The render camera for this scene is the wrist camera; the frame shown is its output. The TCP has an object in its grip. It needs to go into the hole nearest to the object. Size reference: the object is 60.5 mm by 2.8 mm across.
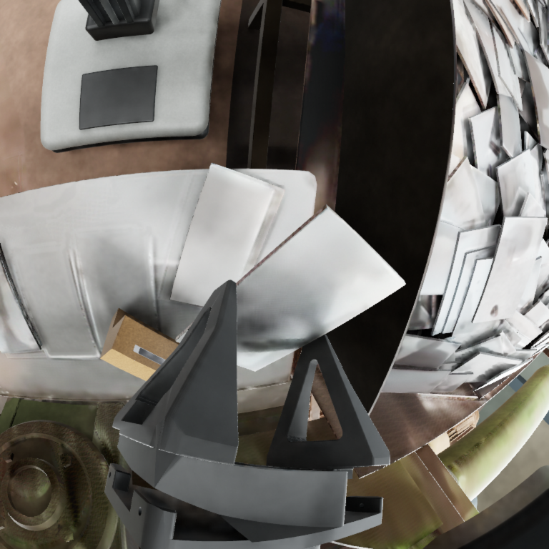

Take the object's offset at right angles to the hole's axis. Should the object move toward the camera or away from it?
toward
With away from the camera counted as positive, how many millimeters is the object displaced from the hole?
10 mm
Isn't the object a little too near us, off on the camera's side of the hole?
No
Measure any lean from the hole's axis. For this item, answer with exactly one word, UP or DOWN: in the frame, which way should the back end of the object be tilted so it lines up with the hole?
DOWN
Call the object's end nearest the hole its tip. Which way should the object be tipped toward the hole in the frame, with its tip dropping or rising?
rising
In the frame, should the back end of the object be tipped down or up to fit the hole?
down
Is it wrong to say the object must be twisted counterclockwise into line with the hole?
Yes
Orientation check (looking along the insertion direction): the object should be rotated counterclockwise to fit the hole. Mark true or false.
False
